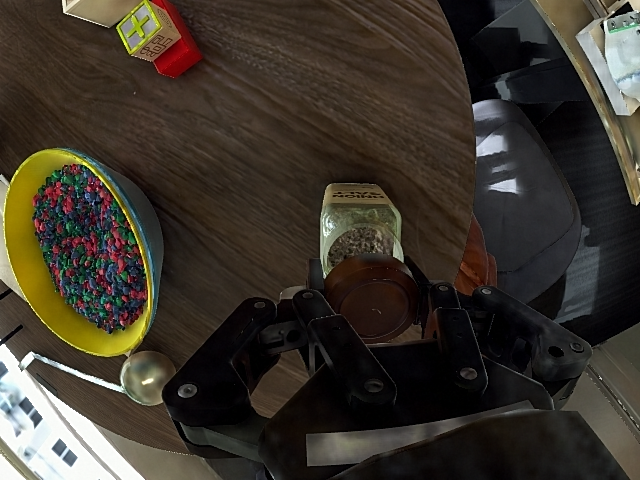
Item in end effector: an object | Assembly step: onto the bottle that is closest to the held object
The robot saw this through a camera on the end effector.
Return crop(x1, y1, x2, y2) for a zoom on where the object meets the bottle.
crop(260, 140, 470, 350)
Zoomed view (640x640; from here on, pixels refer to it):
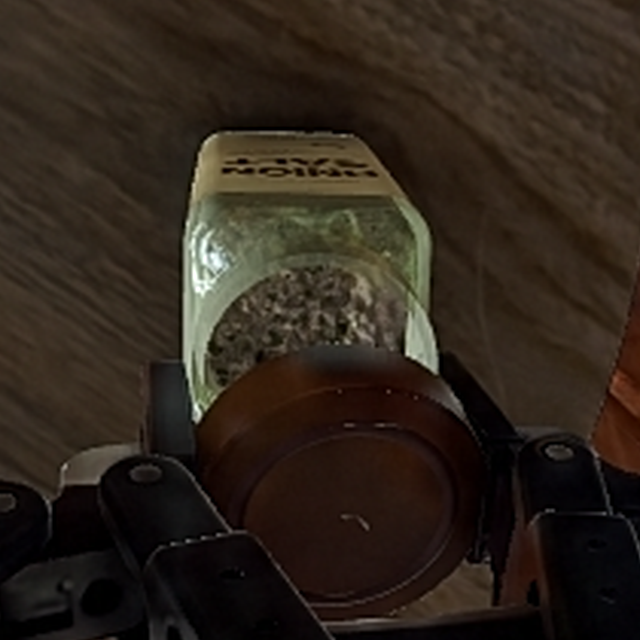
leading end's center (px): (330, 471)
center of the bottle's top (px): (315, 372)
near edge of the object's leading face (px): (307, 345)
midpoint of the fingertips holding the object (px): (299, 399)
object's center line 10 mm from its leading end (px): (342, 511)
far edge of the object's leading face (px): (347, 576)
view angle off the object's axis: 38 degrees
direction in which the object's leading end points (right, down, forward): [-0.05, -0.44, 0.90]
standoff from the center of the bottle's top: 7 mm
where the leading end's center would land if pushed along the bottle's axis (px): (326, 449)
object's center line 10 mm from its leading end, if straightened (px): (335, 504)

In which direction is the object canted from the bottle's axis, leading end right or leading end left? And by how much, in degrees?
left, 4 degrees

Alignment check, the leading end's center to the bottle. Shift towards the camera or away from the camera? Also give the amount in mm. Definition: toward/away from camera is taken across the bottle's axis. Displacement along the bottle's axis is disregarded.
towards, 13 mm

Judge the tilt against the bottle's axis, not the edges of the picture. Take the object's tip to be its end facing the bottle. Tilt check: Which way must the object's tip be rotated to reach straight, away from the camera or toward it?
The tip must be rotated 8° away from the camera.

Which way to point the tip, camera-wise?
Away from the camera.
